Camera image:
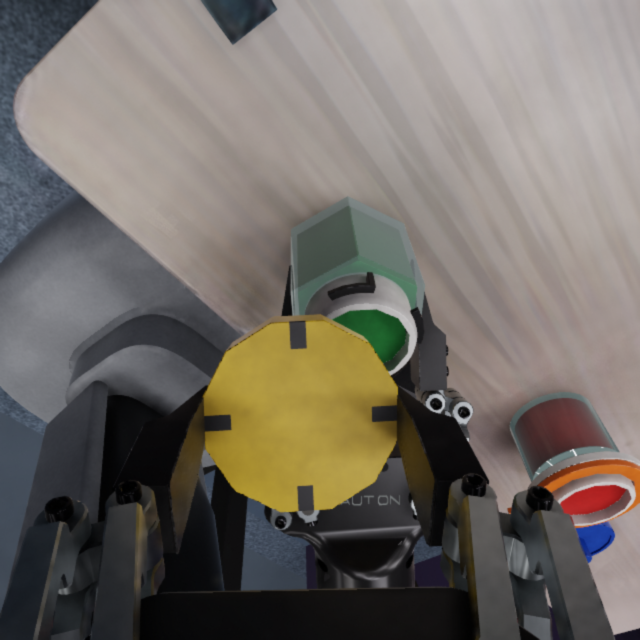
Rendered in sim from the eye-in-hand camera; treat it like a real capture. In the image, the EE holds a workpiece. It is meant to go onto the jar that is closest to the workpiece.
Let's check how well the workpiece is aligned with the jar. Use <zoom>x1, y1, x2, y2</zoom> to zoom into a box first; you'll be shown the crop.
<zoom>90, 220, 480, 610</zoom>
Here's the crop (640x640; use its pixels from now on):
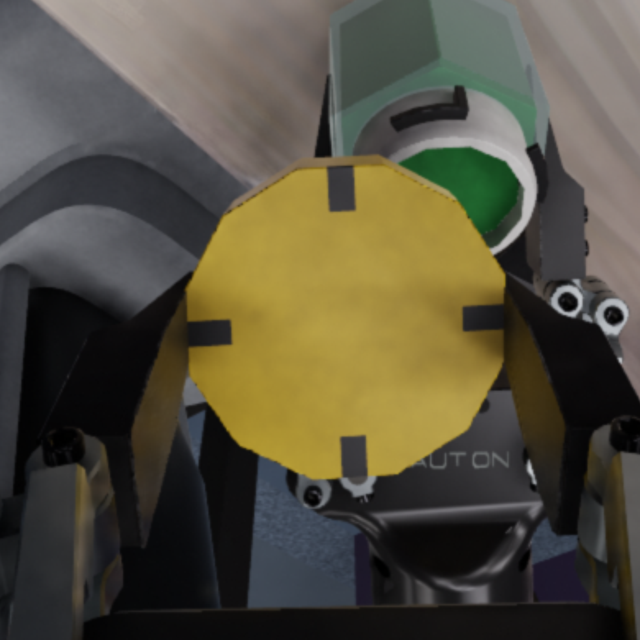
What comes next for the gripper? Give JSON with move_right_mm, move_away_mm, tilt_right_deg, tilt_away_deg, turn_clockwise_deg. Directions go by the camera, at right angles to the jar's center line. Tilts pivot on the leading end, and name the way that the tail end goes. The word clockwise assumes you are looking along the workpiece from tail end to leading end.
{"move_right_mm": 24.5, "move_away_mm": 6.7, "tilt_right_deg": -3, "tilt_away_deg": 33, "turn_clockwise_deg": 0}
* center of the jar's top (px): (446, 207)
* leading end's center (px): (346, 299)
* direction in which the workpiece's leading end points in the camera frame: [-0.05, -0.11, 0.99]
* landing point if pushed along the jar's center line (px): (344, 196)
